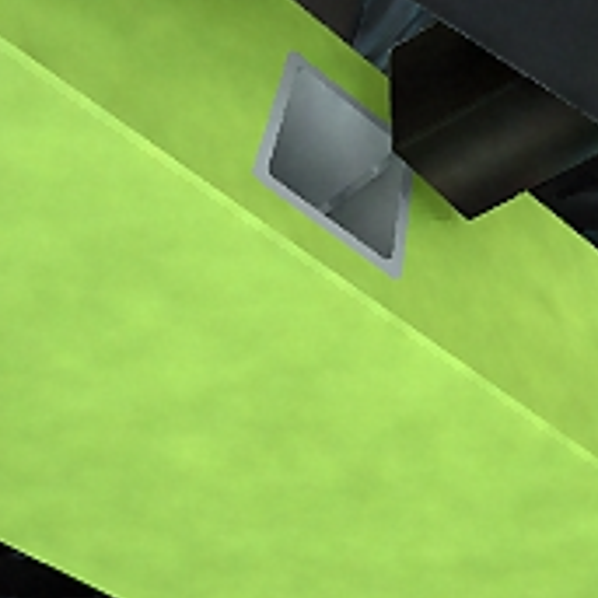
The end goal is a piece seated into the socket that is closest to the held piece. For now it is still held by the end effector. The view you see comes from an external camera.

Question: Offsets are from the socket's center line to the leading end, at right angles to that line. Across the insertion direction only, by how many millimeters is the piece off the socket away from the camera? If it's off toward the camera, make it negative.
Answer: +5.4 mm
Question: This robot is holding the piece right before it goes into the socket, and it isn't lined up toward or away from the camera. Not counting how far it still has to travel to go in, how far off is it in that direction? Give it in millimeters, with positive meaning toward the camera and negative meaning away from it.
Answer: -5.4 mm
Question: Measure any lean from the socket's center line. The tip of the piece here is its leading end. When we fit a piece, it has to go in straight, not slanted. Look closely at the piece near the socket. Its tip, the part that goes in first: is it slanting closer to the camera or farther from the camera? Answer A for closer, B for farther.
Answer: A
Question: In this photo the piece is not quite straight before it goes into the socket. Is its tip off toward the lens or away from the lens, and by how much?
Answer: Toward the lens, 6°
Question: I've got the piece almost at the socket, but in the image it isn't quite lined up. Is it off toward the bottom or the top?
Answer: bottom
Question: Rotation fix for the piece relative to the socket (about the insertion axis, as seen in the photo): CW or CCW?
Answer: CW
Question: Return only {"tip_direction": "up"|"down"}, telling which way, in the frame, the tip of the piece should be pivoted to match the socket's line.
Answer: {"tip_direction": "down"}
